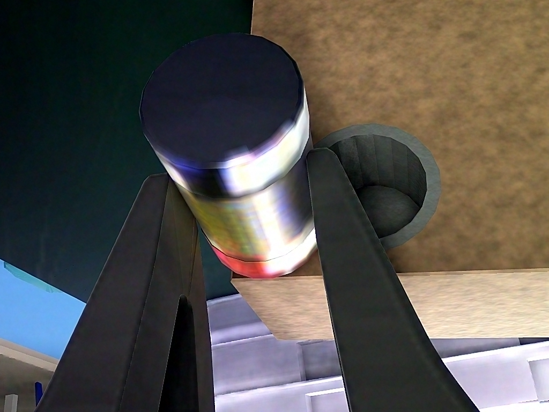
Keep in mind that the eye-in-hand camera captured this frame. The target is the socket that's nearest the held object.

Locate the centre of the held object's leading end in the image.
[266, 224]

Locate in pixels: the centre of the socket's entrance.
[364, 185]

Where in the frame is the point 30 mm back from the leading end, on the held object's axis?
[226, 114]

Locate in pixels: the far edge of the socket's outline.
[346, 137]

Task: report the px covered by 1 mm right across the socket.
6.2

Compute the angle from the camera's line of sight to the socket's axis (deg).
29 degrees

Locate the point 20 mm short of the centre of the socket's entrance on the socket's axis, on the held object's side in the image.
[352, 113]

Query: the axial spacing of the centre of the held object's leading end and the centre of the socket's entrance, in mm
2 mm

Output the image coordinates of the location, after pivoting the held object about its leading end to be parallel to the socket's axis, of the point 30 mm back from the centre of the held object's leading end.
[209, 116]

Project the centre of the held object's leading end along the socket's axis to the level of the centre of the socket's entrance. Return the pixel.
[269, 229]

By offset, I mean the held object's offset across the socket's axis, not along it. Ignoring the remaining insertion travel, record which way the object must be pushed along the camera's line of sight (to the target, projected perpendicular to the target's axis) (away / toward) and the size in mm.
Away, 2 mm

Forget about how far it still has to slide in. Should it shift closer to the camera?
No

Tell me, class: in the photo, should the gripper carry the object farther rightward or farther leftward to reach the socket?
It should carry it farther rightward.

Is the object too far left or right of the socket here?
left

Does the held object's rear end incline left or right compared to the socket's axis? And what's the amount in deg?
right, 4 degrees

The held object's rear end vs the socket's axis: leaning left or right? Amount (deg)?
right, 4 degrees

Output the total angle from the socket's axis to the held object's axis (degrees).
4 degrees
